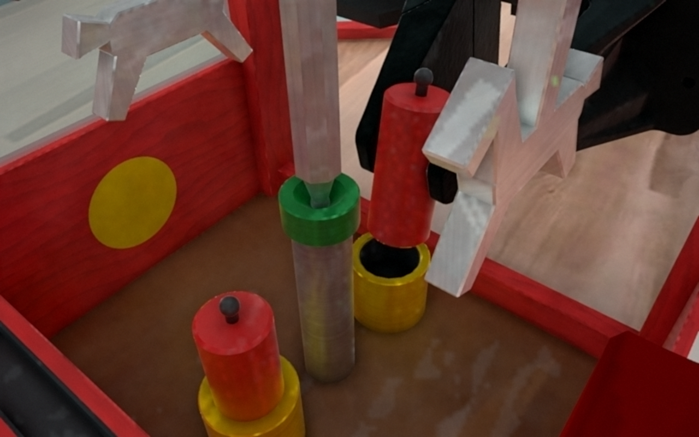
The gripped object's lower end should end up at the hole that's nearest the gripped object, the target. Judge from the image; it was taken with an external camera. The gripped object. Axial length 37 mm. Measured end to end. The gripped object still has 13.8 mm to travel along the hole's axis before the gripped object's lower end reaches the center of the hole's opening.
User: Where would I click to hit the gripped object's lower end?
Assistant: (397, 231)
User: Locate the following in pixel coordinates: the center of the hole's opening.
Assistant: (389, 254)
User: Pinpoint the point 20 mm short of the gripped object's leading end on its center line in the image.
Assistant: (411, 150)
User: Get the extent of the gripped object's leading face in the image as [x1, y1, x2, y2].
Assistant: [366, 214, 429, 249]
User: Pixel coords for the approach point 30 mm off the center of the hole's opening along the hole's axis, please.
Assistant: (394, 154)
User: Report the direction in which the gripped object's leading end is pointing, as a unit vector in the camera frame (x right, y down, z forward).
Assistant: [-0.09, 0.83, 0.55]
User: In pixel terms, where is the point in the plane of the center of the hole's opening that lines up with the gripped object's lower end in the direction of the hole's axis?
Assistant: (395, 273)
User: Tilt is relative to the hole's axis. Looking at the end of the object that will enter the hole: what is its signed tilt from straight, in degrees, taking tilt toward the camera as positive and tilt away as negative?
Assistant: 9°
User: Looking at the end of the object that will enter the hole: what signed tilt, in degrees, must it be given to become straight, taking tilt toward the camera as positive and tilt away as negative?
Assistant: -9°
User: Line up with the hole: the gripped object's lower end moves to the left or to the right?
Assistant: Left
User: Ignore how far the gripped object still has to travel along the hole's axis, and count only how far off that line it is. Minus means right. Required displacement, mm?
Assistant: 1.6 mm
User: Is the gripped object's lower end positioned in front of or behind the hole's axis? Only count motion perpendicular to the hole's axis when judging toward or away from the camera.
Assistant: In front
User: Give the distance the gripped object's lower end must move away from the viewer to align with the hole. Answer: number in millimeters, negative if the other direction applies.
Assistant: 6.3
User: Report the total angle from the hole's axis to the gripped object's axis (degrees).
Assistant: 10
